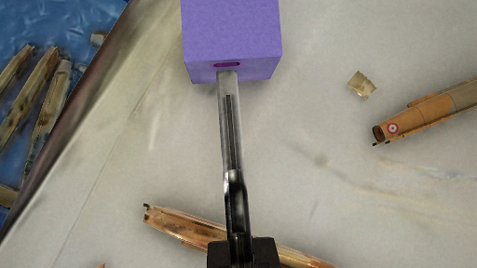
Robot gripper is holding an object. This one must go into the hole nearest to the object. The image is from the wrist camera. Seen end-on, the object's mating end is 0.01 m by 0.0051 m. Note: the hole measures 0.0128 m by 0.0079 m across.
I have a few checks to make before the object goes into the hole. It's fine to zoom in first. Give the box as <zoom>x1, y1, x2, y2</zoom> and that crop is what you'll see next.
<zoom>170, 40, 270, 140</zoom>
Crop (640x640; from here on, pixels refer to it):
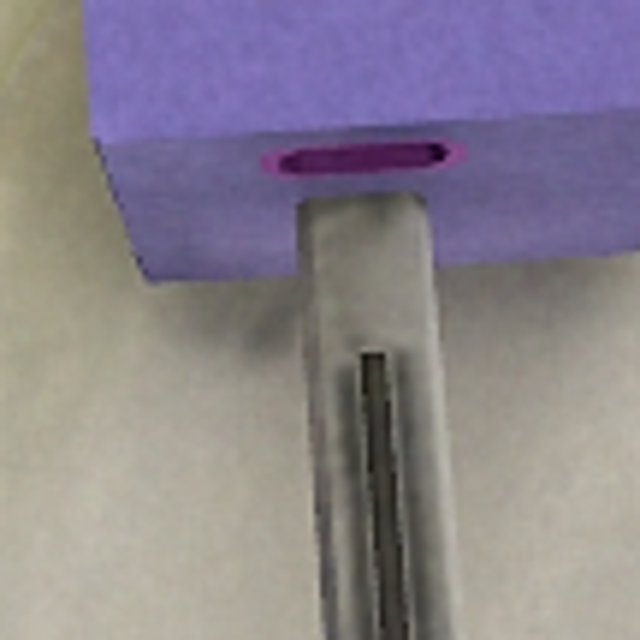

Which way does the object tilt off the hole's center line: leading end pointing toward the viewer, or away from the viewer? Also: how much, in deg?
away, 17 degrees

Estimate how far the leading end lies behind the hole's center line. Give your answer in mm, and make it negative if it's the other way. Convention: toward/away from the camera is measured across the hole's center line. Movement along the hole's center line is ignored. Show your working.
Leading end at (360, 210), hole at (364, 158)
Gap along the axis ≈ 4.4 mm
Pushed straight in, it lands at (356, 152)
Its miss has a component of 6.5 px toward the viewer
Scale that way ≈ 3.25 px/mm
Offset = 6.5 / 3.25 = 2.0 mm
So: -2.0

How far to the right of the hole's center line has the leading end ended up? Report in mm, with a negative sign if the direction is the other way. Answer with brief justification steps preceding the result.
Leading end at (360, 210), hole at (364, 158)
Gap along the axis ≈ 4.4 mm
Pushed straight in, it lands at (356, 152)
Its miss has a component of 7.0 px to the left
Scale that way ≈ 13.15 px/mm
Offset = 7.0 / 13.15 = 0.5 mm
So: -0.5

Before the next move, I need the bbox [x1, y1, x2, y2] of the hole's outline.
[279, 142, 448, 174]

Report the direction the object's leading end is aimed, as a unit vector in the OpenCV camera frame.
[-0.08, -0.93, 0.36]

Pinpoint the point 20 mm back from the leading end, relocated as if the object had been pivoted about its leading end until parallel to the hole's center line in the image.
(379, 475)
